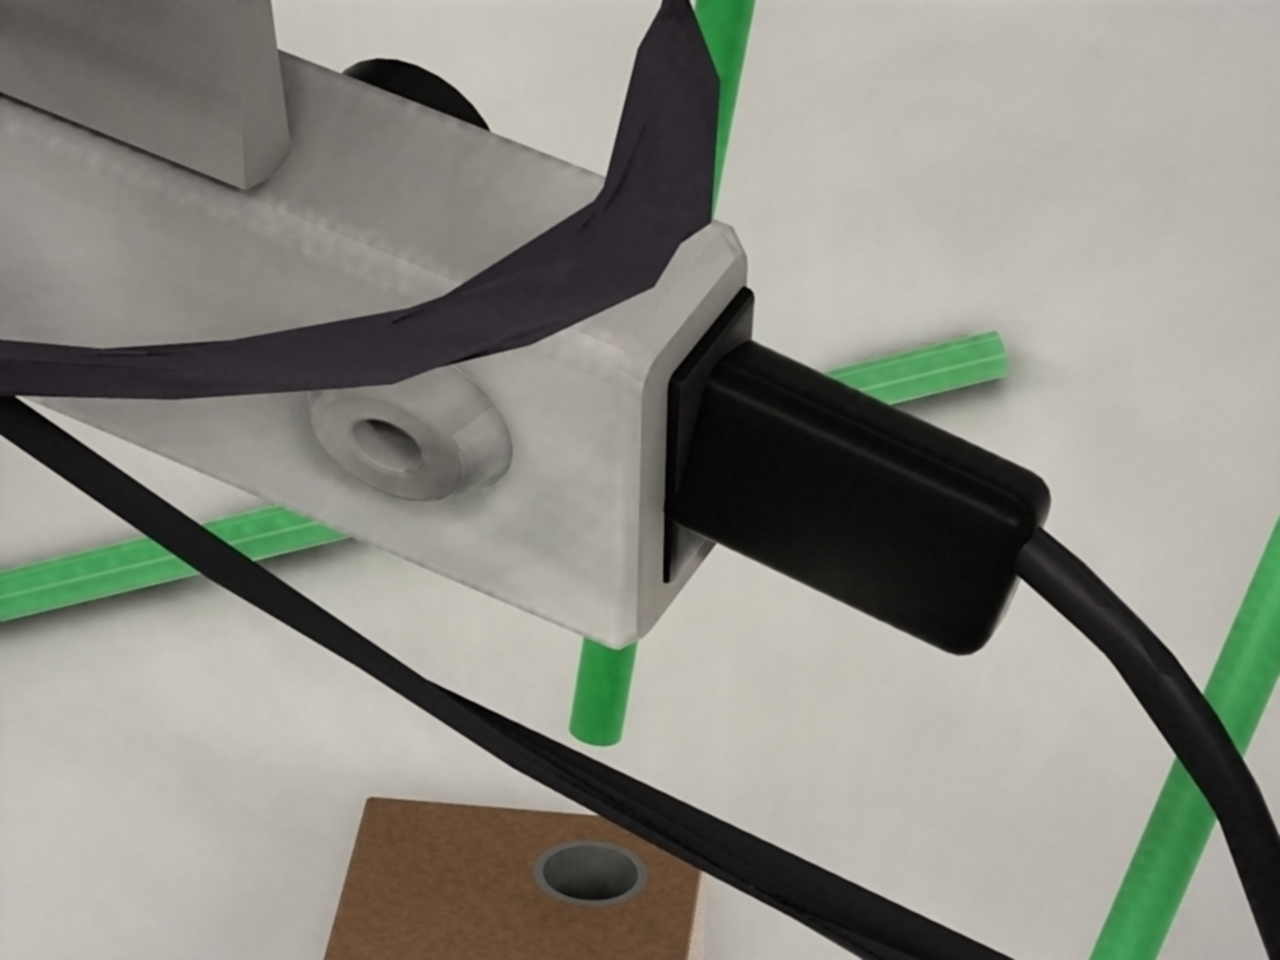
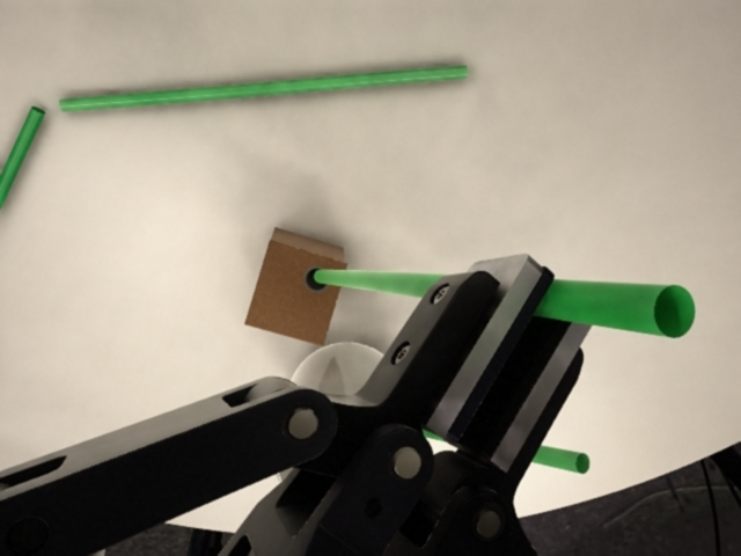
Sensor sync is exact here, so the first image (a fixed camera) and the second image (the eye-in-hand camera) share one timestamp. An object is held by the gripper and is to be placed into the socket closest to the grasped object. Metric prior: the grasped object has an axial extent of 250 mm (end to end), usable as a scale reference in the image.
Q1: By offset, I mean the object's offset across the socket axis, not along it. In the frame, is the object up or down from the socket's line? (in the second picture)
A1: It's up from the line in the frame.
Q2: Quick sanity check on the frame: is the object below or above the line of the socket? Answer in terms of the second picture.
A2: Above
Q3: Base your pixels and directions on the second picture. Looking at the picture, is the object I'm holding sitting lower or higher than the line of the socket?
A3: higher
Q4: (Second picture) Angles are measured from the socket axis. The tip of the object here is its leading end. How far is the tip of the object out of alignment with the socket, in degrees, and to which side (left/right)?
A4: 8 degrees, left
